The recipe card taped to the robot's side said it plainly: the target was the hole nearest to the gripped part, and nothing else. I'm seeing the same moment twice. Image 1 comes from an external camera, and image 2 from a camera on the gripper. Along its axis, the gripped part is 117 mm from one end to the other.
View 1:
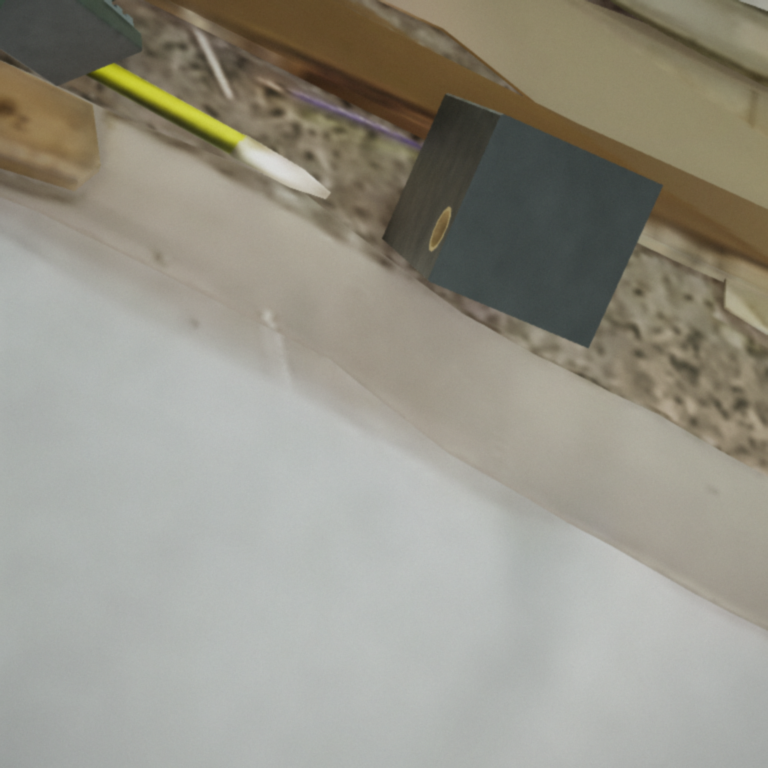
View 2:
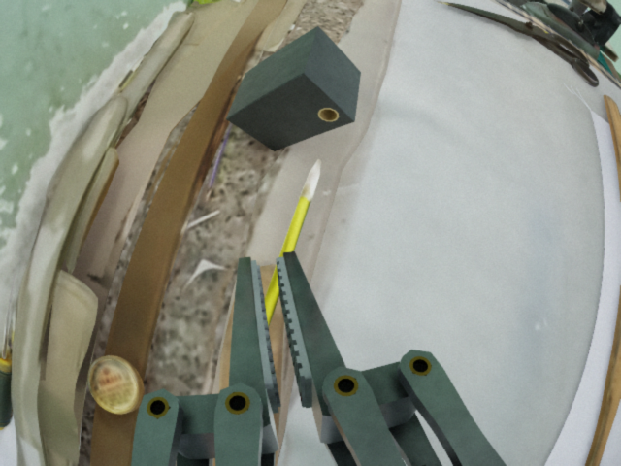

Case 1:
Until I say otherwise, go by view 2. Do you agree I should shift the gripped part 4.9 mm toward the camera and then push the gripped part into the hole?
No. Swing the gripped part's tail end 7.3° right, pivoting on its leading end. Then make that move, and guide it straight in.
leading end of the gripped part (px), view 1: [328, 195]
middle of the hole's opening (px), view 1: [440, 229]
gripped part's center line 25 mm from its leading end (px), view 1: [234, 143]
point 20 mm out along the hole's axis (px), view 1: [362, 196]
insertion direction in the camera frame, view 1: [0.90, 0.36, 0.24]
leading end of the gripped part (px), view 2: [319, 160]
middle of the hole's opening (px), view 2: [328, 115]
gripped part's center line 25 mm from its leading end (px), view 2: [304, 202]
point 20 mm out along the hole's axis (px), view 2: [322, 144]
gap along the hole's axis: 26.8 mm
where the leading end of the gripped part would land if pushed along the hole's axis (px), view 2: [327, 120]
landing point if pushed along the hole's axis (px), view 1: [431, 239]
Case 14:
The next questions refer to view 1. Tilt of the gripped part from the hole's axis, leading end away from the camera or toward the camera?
toward
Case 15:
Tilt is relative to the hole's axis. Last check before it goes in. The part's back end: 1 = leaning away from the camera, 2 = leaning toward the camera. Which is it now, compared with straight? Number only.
1
